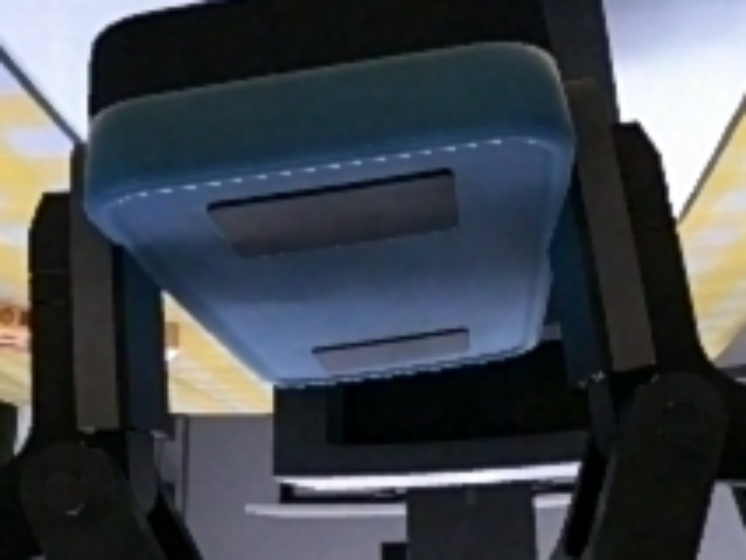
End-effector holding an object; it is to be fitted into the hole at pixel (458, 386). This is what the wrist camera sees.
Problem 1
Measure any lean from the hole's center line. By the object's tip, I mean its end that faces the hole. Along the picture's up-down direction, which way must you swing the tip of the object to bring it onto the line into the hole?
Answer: Upward

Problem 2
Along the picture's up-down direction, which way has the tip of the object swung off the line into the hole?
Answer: Downward

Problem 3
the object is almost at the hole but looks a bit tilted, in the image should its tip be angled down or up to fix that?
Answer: its tip should be angled up.

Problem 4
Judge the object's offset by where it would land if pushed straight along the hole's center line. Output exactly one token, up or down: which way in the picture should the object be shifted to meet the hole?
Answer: down

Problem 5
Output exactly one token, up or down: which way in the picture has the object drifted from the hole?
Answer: up

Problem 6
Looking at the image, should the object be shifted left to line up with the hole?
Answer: No

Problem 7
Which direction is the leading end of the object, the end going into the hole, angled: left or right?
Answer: left

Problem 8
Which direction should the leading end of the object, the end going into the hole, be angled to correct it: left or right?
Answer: right

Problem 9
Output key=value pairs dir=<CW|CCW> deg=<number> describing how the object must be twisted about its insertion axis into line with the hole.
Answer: dir=CW deg=5

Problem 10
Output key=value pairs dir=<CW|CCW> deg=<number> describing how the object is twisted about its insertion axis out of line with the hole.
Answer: dir=CCW deg=5

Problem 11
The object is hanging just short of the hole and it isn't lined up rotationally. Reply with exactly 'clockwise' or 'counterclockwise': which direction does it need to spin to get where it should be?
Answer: clockwise
